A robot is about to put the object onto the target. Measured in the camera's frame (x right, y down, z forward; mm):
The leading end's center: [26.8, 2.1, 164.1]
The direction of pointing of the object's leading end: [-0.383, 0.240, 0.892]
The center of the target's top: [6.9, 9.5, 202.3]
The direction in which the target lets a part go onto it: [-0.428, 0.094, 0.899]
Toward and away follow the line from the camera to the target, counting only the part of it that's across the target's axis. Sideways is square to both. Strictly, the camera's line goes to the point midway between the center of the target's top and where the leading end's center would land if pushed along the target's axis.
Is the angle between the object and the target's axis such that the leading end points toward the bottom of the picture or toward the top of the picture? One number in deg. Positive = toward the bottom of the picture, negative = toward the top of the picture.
9

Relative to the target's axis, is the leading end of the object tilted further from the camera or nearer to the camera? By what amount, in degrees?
Further, 1 degree

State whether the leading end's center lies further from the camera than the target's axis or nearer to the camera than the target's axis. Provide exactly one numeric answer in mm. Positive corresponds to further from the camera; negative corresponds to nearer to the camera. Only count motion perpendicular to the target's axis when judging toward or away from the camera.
1.9

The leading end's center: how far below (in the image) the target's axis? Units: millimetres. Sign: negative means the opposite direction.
-3.2
